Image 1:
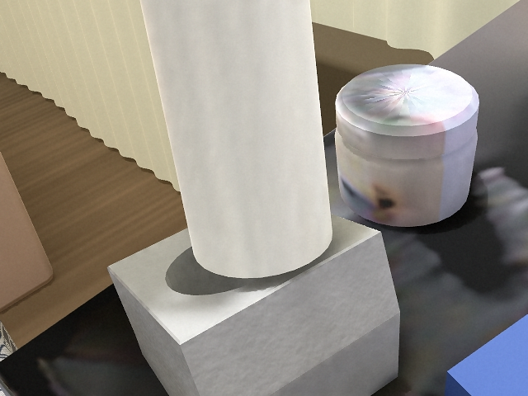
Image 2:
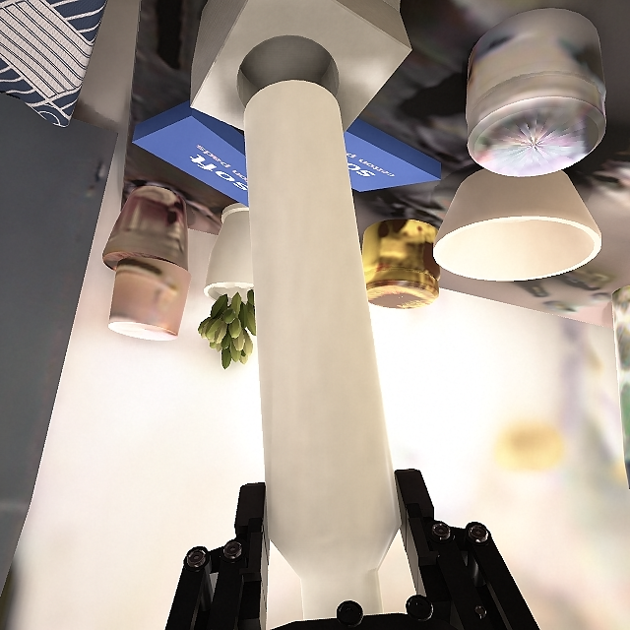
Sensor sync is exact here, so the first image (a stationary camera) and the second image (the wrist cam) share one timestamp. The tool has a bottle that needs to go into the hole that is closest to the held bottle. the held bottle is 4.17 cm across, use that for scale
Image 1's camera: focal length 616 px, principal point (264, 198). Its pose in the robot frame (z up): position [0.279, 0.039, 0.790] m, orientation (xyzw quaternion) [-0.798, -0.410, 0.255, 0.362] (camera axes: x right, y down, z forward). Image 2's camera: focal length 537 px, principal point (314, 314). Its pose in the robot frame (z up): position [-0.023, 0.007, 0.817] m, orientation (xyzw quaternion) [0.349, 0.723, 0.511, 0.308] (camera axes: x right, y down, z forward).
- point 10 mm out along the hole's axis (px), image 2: (290, 100)
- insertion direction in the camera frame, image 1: [0.27, 0.89, 0.35]
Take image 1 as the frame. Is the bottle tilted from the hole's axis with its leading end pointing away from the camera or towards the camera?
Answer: away
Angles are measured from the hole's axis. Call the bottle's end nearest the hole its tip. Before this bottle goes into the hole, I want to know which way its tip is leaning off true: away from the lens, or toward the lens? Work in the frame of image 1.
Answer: Away from the lens
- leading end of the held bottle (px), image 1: (262, 239)
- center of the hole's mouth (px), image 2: (288, 85)
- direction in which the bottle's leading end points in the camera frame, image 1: [0.13, 0.89, 0.43]
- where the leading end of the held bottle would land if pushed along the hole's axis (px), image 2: (291, 110)
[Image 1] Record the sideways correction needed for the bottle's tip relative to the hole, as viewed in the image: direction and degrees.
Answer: Right, 8°
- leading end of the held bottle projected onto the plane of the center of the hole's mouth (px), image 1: (267, 254)
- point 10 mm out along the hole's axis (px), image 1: (221, 228)
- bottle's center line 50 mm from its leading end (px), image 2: (302, 215)
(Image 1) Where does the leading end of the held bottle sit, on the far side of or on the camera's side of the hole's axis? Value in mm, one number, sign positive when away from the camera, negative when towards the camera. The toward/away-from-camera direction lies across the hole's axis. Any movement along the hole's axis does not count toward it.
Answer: -6.7
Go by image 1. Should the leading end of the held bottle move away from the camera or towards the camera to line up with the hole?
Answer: away
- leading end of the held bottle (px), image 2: (292, 118)
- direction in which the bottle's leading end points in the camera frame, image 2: [-0.10, -0.92, 0.39]
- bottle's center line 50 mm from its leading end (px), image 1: (237, 76)
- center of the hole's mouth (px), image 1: (231, 256)
